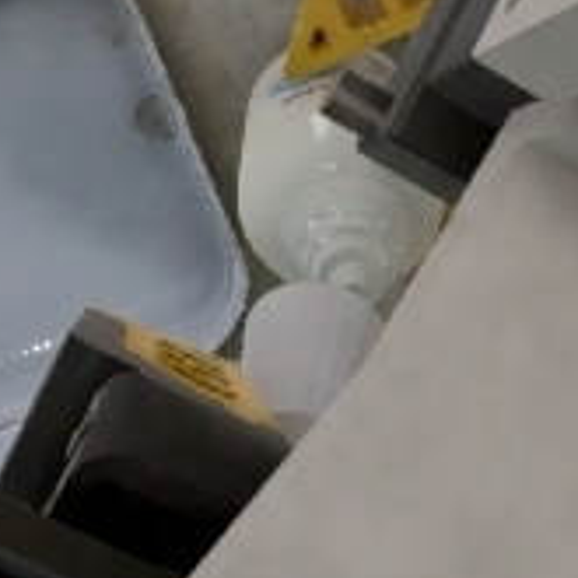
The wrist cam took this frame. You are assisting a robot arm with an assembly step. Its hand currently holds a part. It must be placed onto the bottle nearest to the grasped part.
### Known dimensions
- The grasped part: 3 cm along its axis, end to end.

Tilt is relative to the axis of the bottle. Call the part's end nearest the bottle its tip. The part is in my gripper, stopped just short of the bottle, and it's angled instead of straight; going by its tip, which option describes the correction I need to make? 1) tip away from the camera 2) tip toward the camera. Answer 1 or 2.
1
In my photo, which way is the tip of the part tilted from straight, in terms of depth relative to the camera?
Toward the camera
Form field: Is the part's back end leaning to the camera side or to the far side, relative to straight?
The back end leans 11.5° to the far side.
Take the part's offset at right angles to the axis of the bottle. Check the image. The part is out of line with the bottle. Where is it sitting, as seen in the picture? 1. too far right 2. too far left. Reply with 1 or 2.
2
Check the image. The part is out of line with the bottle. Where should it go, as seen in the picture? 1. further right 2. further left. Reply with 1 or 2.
1
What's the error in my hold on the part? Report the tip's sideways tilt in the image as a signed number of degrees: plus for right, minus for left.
8.6°
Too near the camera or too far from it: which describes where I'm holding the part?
Too far from it.
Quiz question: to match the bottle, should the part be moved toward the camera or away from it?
Toward it
